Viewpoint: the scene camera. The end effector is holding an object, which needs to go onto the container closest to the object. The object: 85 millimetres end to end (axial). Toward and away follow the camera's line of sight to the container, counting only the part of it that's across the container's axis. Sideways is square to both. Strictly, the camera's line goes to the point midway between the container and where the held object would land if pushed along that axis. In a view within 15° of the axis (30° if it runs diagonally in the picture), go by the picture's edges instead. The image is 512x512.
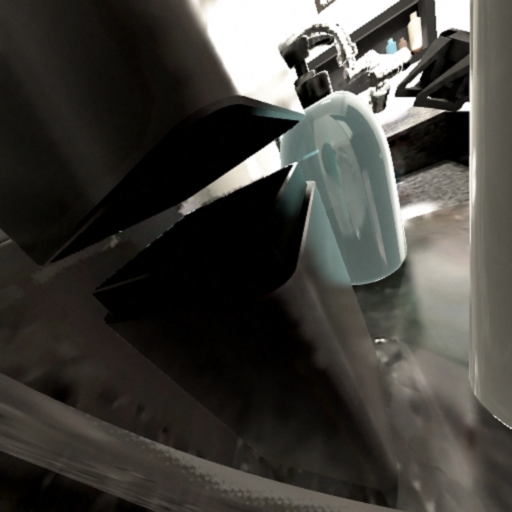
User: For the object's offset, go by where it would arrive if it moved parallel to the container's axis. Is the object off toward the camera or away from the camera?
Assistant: toward the camera
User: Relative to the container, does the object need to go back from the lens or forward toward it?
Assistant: Back from the lens, 4 mm.
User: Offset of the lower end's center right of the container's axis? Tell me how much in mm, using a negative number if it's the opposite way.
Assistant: 2
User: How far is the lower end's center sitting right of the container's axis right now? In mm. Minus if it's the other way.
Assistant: 2
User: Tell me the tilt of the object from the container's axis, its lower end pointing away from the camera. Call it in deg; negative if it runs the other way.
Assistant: -8
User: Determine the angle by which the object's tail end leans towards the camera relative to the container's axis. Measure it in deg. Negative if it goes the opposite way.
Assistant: -8
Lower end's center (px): (190, 184)
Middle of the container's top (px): (204, 220)
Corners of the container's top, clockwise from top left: (85, 296), (189, 211), (298, 160), (253, 246)
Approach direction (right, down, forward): [0.45, 0.78, 0.43]
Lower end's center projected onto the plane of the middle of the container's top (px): (211, 218)
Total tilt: 8°
